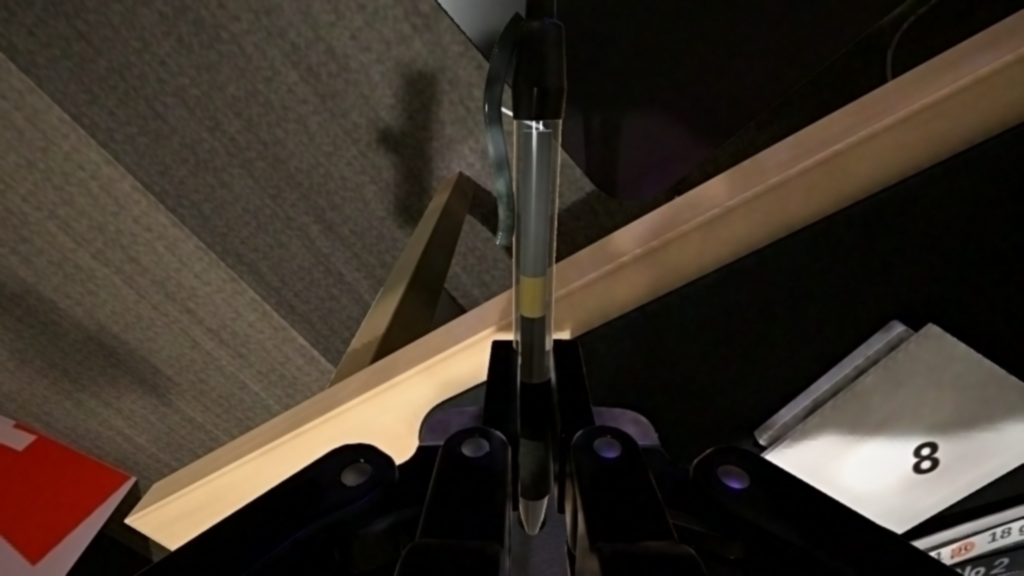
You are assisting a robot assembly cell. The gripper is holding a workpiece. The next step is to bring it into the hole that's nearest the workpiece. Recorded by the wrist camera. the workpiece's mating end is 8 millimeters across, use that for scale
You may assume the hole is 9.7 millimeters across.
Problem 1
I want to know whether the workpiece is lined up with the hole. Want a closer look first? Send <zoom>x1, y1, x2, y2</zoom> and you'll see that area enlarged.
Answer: <zoom>450, 426, 600, 576</zoom>
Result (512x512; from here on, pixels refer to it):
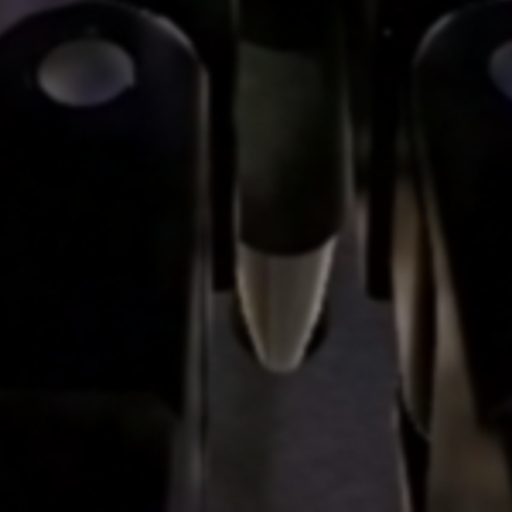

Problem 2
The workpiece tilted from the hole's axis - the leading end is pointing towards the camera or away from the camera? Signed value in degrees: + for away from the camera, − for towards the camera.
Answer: -8

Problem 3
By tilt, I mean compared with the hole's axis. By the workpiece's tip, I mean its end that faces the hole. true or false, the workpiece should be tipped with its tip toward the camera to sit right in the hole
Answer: false

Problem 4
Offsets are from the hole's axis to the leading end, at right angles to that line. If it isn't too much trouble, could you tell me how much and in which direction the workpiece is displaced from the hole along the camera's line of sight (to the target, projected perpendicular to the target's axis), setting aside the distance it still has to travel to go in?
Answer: 8.4 mm toward the camera

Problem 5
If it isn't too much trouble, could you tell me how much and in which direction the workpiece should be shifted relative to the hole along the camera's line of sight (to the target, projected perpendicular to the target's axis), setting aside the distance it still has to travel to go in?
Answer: 8.4 mm away from the camera
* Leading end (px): [280, 354]
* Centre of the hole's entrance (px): [279, 314]
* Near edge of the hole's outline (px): [278, 363]
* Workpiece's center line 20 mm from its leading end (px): [283, 180]
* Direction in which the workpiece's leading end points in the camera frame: [0.01, 0.93, 0.37]
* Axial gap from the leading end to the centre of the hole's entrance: 7.0 mm
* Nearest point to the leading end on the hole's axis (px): [280, 268]
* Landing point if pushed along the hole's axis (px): [279, 401]
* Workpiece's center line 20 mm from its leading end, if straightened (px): [283, 206]
